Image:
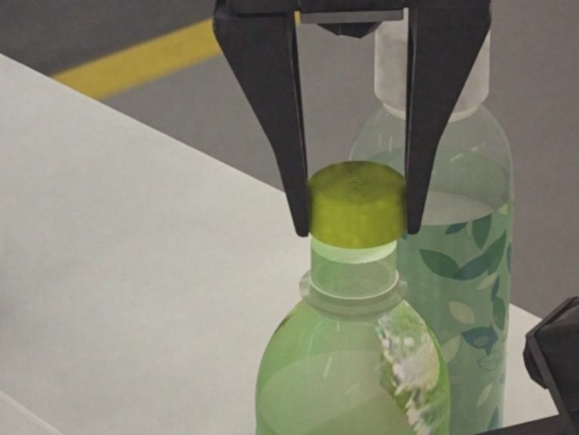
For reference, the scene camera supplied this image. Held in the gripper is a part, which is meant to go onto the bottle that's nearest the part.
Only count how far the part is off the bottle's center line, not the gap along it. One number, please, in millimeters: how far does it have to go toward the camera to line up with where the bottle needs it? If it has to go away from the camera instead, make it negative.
-1.7 mm

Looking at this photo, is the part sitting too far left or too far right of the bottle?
It's sitting too far right.

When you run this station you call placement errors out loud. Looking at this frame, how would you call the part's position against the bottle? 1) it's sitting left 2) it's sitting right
2
